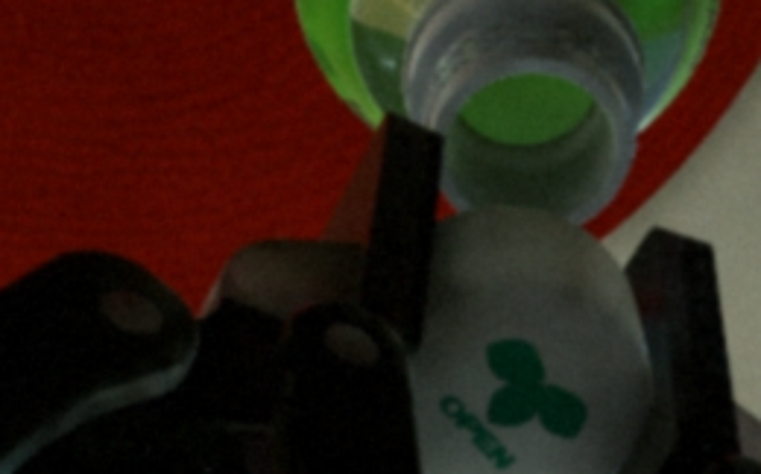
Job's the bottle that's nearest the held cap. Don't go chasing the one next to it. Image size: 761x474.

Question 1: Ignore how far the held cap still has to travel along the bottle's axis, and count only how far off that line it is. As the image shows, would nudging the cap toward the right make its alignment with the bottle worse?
No
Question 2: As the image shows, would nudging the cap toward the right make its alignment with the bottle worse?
No
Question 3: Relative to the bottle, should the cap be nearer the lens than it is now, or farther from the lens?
Nearer
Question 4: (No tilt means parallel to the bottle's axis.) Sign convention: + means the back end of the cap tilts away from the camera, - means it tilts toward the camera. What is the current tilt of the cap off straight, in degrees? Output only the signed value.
-3.0
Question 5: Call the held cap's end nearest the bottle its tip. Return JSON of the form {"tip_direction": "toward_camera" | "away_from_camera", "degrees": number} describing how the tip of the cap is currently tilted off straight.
{"tip_direction": "away_from_camera", "degrees": 3.0}
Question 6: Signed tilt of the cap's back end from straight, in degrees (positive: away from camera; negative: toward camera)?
-3.0°
